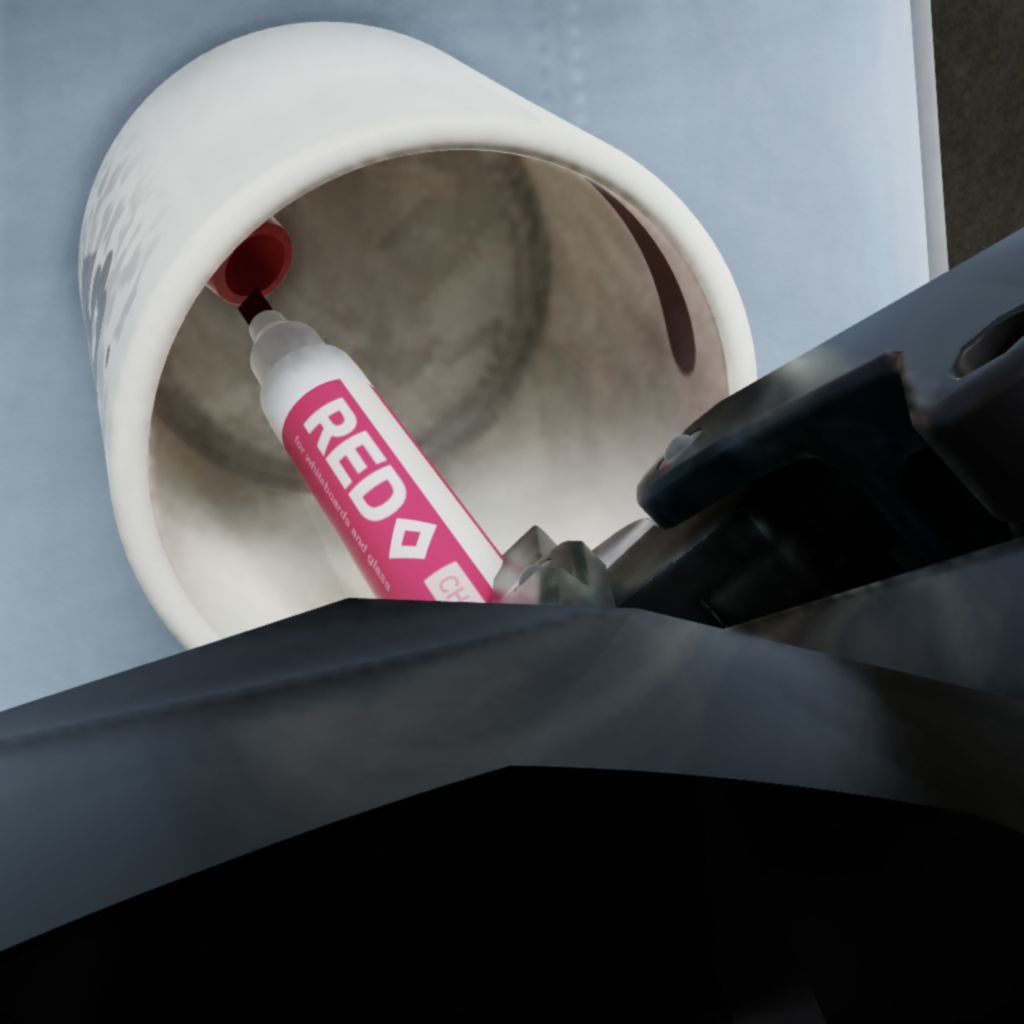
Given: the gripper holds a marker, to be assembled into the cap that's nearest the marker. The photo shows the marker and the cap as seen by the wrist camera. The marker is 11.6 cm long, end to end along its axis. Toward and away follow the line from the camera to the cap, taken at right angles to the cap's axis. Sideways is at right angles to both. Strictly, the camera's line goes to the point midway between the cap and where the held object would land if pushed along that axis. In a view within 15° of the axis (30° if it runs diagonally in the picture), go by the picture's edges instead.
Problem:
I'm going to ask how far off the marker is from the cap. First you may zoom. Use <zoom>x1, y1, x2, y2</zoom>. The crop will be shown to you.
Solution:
<zoom>120, 190, 430, 500</zoom>
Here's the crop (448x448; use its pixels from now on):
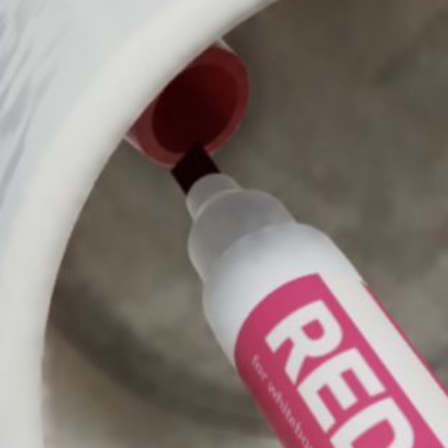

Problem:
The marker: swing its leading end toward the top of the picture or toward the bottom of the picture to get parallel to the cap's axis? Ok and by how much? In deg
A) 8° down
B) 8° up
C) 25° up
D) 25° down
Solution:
A

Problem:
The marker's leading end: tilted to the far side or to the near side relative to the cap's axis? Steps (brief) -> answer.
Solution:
If it were straight, the marker would be seen about 48° from end-on
It's seen about 38° from end-on
Its rear end leans 48 - 38 = 10° to the near side, so its leading end points to the far side
Answer: far side

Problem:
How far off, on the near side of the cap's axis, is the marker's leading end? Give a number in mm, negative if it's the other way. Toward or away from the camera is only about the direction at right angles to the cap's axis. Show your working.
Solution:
Leading end at (192, 158), cap at (195, 109)
Gap along the axis ≈ 11.1 mm
Pushed straight in, it lands at (138, 108)
Its miss has a component of 42.8 px to the near side
Scale that way ≈ 6.01 px/mm
Offset = 42.8 / 6.01 = 7.1 mm
Answer: 7.1

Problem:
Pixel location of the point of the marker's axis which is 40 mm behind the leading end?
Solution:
(336, 367)

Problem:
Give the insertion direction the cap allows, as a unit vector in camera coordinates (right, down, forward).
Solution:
[-0.66, -0.60, 0.44]

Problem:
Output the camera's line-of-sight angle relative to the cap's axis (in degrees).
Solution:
47°

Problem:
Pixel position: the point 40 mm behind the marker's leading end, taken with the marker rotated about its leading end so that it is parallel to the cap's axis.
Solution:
(410, 360)
